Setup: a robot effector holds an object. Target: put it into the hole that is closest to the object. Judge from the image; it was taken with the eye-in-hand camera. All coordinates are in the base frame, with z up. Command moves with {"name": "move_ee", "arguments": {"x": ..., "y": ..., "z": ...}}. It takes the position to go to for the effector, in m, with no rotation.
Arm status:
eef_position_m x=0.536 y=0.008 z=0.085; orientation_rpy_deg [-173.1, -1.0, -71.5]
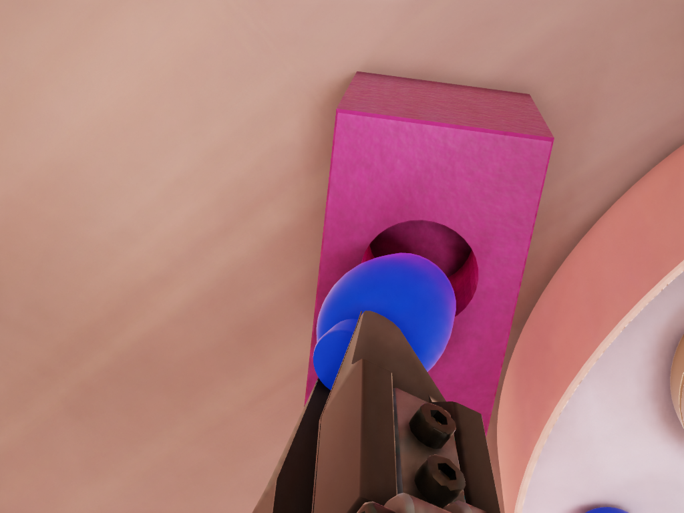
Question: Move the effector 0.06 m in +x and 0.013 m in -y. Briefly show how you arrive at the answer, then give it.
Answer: Now at x=0.536 y=0.008 z=0.085
Move by x=0.060 y=-0.013 z=0.000
x: 0.536 + 0.060 = 0.596
y: 0.008 - 0.013 = -0.005
z: 0.085 + 0.000 = 0.085
Answer: {"name": "move_ee", "arguments": {"x": 0.596, "y": -0.005, "z": 0.085}}
